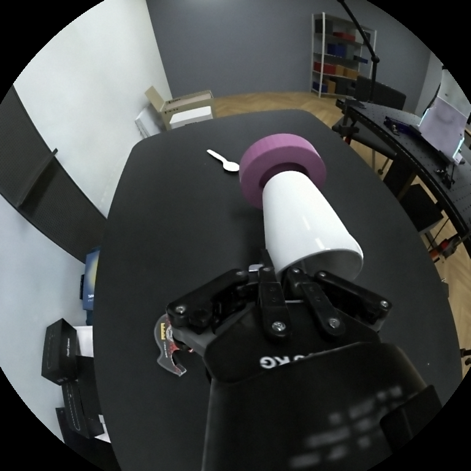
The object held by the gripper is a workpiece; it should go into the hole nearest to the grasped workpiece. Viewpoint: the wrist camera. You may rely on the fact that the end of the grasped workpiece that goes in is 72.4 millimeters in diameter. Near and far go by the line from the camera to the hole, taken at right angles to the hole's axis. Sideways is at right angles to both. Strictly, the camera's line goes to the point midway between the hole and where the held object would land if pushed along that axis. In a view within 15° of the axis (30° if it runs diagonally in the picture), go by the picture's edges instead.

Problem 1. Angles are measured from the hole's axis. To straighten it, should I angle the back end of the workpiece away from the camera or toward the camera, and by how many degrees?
Away from the camera, 12.2 degrees

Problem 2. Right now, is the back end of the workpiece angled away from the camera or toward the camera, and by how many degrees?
Toward the camera, 12.2 degrees

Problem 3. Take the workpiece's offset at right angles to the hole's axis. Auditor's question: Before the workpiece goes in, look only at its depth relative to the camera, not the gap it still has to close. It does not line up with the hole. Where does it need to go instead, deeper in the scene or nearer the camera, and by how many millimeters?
Deeper in the scene, 10.3 mm

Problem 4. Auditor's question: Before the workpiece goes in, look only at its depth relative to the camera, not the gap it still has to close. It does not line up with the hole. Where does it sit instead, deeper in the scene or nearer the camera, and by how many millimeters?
Nearer the camera, 10.3 mm

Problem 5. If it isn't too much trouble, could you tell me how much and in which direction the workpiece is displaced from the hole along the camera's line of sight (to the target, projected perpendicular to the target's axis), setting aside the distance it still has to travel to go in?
10.3 mm toward the camera
